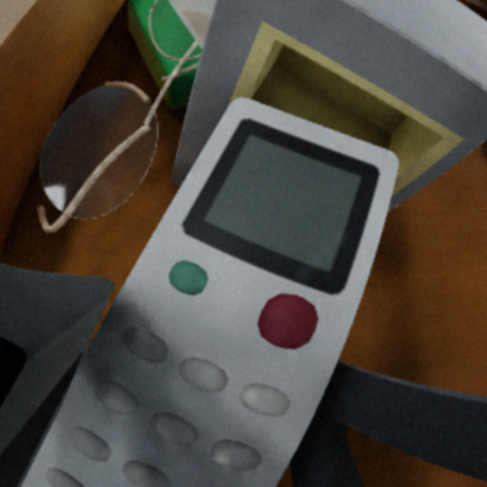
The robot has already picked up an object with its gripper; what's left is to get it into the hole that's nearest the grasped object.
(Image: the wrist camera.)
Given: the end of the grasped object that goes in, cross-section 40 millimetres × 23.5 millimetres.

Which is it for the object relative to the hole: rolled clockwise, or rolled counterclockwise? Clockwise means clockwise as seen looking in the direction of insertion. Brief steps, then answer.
Across its leading end, its midline runs from [238, 122] to [382, 176]
Matched to the hole, that would run from [240, 113] to [375, 183]
So it's rolled about 13° counterclockwise
Answer: Counterclockwise
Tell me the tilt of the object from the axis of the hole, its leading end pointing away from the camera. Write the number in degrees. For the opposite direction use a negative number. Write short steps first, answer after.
If it were straight, the object would be seen about 52° from end-on
It's seen about 60° from end-on
Its rear end leans 60 - 52 = 8° farther from the camera, so its leading end points closer to the camera
Answer: -8
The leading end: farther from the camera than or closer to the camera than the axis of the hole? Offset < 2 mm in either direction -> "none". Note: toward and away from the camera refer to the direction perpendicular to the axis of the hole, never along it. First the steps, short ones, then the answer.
Leading end at [309, 150], hole at [335, 125]
Gap along the axis ≈ 4.1 mm
Pushed straight in, it lands at [314, 138]
Its miss has a component of 19.4 px farther from the camera
Scale that way ≈ 2.69 px/mm
Offset = 19.4 / 2.69 = 7.2 mm
Answer: Farther
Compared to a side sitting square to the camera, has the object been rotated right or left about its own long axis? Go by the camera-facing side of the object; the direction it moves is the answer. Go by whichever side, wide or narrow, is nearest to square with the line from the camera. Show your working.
Across its leading end, its midline runs from [238, 122] to [382, 176]
Square to the camera, that would run from [238, 120] to [381, 177]
So it's rolled about 2° left
Answer: Left
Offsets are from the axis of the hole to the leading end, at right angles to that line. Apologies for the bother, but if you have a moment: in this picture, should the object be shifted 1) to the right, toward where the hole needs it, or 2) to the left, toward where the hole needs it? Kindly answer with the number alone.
1
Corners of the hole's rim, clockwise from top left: [275, 39], [444, 137], [379, 190], [241, 113]
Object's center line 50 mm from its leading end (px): [222, 343]
